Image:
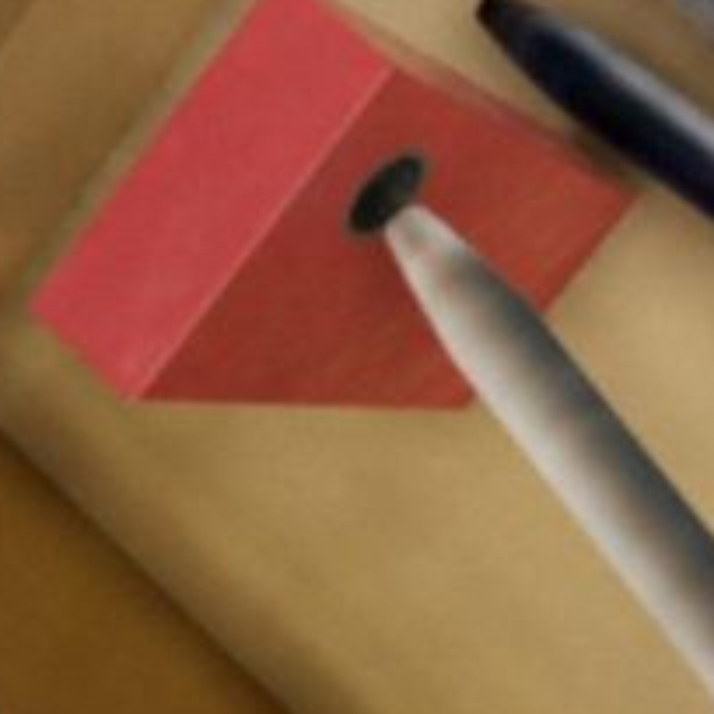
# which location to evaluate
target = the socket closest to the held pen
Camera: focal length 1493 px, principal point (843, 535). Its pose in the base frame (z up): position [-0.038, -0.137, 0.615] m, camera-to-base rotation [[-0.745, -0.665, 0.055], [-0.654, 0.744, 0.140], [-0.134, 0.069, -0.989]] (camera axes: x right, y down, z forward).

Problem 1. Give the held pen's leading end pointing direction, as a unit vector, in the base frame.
[0.98, -0.13, -0.15]
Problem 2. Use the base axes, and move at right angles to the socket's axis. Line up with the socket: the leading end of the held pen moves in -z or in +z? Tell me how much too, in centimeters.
0.33 cm +z
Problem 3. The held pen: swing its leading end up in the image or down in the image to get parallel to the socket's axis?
Down
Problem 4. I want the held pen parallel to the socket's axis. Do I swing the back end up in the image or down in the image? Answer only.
Up
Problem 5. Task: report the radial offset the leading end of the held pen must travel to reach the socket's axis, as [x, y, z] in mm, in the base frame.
[0.0, -1.5, 3.3]
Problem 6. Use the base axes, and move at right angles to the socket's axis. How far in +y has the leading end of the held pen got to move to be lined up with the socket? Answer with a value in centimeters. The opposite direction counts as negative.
-0.15
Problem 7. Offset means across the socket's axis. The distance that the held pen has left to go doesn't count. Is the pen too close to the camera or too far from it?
Too far
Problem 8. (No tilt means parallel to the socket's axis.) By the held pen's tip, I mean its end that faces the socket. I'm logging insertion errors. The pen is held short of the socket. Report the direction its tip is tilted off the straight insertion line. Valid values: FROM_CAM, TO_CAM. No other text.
FROM_CAM
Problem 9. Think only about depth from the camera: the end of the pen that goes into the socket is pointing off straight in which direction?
Away from the camera
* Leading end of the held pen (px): (406, 223)
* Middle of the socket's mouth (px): (386, 194)
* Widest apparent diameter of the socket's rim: 98 px
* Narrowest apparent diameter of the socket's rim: 42 px
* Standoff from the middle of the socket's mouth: 0.25 cm
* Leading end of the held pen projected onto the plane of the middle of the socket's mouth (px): (390, 209)
